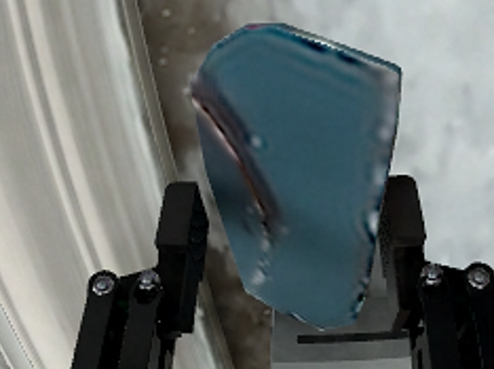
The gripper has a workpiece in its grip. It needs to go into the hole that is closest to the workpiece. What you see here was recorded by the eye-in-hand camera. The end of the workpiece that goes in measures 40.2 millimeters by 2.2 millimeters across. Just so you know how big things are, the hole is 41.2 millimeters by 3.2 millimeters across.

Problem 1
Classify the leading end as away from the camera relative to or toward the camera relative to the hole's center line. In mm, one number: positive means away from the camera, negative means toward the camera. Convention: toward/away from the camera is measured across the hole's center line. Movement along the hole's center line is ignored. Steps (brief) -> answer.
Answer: Leading end at (293, 316), hole at (359, 337)
Gap along the axis ≈ 1.4 mm
Pushed straight in, it lands at (293, 318)
Its miss has a component of 9.7 px away from the camera
Scale that way ≈ 2.72 px/mm
Offset = 9.7 / 2.72 = 3.6 mm
=> 3.6
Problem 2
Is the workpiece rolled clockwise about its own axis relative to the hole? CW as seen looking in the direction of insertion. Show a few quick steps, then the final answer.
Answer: Across its leading end, its midline runs from (265, 303) to (322, 330)
Matched to the hole, that would run from (261, 316) to (326, 316)
So it's rolled about 29° clockwise
=> Yes
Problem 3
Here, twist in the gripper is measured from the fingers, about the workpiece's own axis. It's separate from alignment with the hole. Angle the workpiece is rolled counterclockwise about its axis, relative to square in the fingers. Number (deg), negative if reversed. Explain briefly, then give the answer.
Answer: Across its leading end, its midline runs from (265, 303) to (322, 330)
Square in the fingers, that would run from (261, 316) to (326, 316)
So it's rolled about 29° clockwise
=> -29
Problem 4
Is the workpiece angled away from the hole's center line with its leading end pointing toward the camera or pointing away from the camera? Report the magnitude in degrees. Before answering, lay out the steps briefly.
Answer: Leading end at (293, 316)
50 mm back along its center line: (294, 236)
If it were straight, that would be at (294, 239)
The difference has a component of 2.6 px away from the camera
At about 3.38 px/mm, that's 2.6 / 3.38 = 0.8 mm
Its tail end leans asin(0.8 / 50) = 1° that way, so its leading end points toward the camera
=> Toward, 1°
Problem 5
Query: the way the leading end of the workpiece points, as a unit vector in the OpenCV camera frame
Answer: [0.06, 0.75, 0.66]
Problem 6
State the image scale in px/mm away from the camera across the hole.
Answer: 2.7
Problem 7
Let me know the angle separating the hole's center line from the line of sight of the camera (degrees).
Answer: 22°
